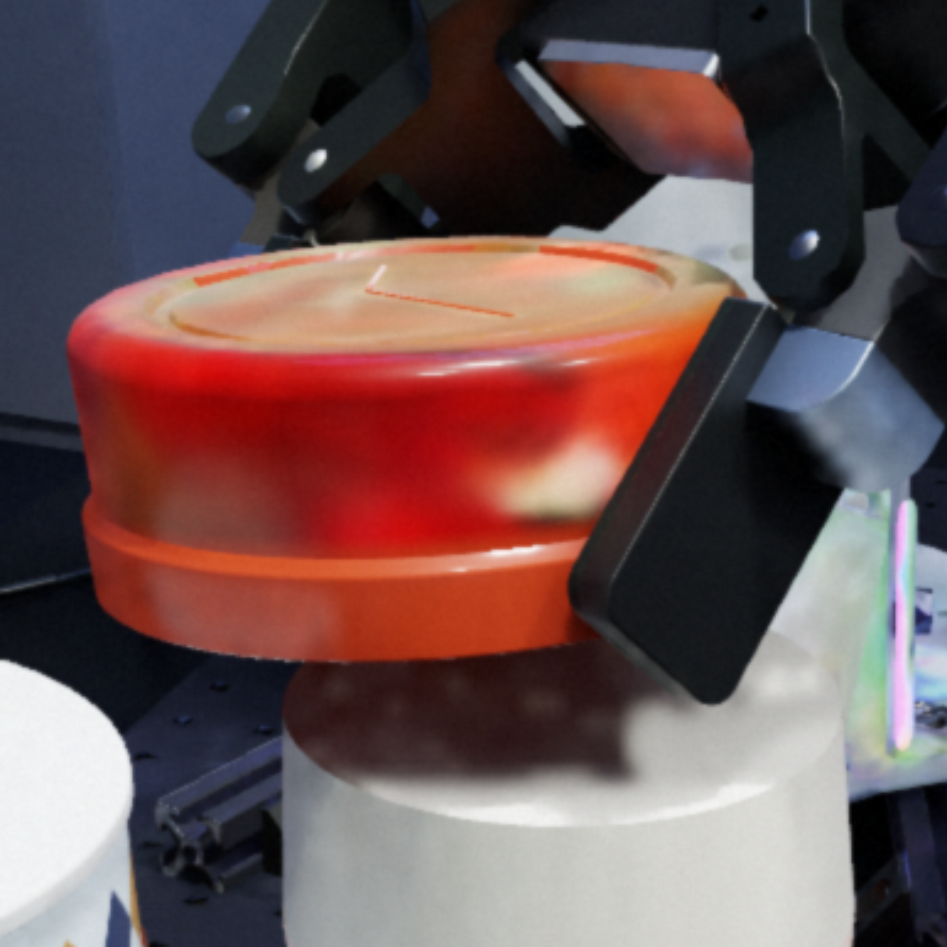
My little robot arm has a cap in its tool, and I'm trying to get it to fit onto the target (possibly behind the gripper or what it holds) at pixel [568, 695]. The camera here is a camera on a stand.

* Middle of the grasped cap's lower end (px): (452, 558)
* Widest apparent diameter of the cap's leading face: 689 px
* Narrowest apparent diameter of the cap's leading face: 184 px
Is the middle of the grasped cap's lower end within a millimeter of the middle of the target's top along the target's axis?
No
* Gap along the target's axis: 13.0 mm
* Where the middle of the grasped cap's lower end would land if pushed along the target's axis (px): (458, 661)
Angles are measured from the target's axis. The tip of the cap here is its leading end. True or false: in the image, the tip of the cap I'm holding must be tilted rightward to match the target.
False
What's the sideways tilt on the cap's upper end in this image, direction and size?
Left, 3°
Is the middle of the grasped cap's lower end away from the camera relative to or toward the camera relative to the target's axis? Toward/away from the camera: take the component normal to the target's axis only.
Away
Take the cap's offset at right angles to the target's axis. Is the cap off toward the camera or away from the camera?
away from the camera
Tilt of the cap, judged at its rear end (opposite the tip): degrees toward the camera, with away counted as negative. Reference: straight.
-7°
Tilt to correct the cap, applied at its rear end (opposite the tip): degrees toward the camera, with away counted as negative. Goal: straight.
7°
